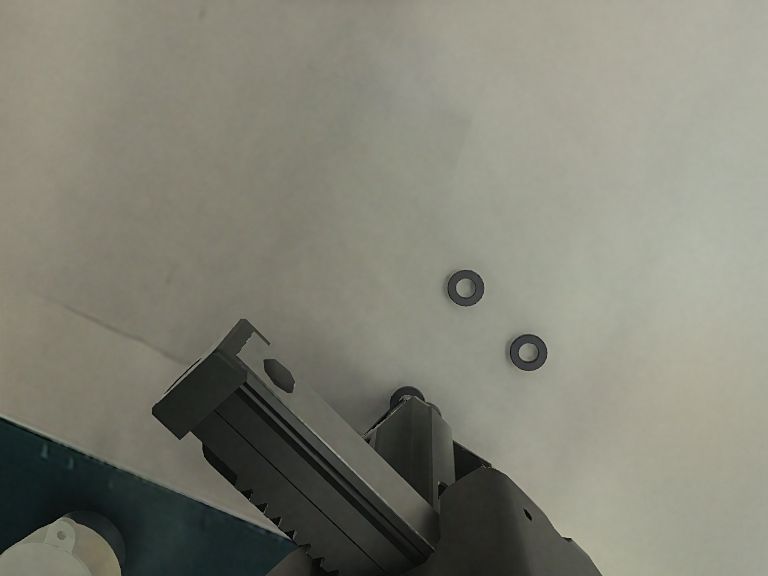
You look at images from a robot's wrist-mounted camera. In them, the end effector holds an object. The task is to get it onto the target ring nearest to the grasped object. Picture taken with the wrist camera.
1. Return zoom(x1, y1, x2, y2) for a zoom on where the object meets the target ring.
zoom(370, 360, 480, 470)
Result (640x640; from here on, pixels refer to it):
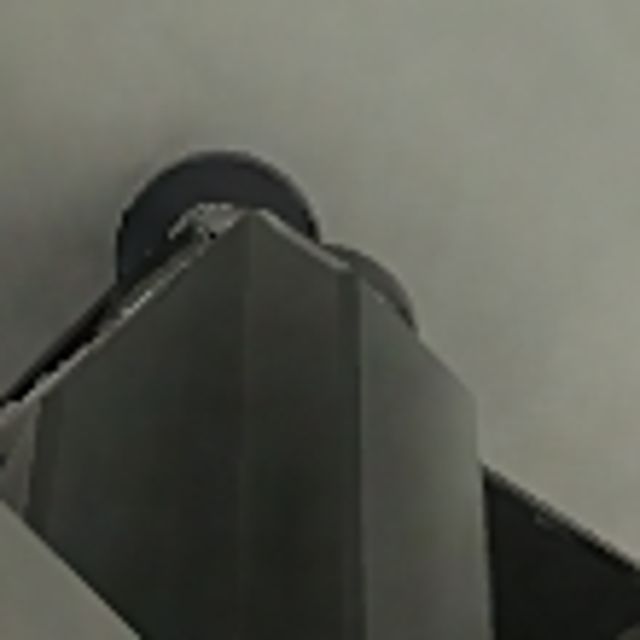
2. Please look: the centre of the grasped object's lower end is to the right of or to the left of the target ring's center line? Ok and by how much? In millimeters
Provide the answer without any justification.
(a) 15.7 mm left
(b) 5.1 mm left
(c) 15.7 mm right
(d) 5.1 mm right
d
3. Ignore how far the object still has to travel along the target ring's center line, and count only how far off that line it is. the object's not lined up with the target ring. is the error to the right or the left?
to the right
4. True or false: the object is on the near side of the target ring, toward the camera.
False
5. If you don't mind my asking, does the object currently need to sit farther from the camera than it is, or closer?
closer
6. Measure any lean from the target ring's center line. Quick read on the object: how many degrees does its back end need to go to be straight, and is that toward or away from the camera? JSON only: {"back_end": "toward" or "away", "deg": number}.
{"back_end": "toward", "deg": 11}
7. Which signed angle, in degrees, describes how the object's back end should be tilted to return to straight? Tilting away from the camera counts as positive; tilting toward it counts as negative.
-11°
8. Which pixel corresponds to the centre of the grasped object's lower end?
[314, 334]
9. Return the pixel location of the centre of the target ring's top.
[217, 262]
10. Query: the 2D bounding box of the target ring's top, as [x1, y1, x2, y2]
[114, 159, 321, 363]
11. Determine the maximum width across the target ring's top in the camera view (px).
210 px
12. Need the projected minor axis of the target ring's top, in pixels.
201 px
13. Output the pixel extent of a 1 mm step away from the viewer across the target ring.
21.4
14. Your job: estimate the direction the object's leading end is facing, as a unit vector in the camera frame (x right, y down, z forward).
[0.07, -0.30, 0.95]
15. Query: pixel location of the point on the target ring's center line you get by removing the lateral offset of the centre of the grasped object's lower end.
[214, 268]
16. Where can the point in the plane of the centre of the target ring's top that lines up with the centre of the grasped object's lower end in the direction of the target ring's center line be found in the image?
[316, 326]
